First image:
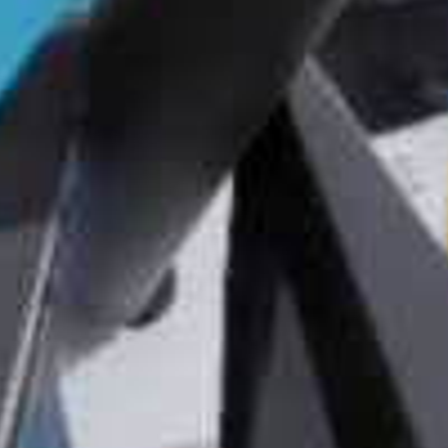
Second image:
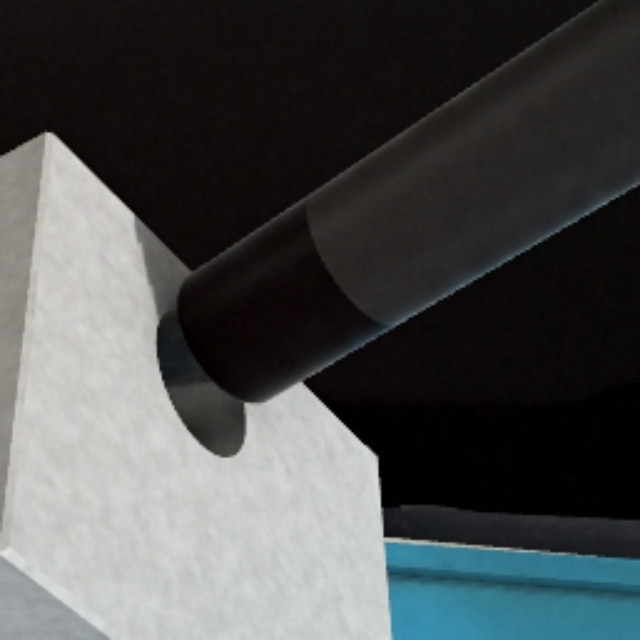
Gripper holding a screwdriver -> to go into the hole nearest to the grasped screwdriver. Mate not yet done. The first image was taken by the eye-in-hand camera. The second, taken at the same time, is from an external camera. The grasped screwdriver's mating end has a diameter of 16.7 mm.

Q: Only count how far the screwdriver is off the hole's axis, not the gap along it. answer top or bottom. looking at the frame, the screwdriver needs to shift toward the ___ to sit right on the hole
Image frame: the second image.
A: bottom
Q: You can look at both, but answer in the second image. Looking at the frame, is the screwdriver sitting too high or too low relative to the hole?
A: Too high
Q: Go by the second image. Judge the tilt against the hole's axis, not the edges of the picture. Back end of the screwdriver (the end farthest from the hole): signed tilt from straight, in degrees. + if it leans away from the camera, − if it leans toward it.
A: -3.2°
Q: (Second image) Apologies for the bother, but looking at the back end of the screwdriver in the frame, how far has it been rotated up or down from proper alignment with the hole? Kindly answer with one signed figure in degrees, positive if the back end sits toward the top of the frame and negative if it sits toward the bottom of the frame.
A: +7.0°
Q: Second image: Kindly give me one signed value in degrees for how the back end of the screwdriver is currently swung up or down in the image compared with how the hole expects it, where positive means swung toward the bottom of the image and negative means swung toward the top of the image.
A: -7.0°
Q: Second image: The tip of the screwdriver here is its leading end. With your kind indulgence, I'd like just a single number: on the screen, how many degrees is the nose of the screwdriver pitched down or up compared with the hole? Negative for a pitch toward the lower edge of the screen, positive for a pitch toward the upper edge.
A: -7.0°
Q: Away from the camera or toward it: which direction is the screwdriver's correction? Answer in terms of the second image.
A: Toward the camera.
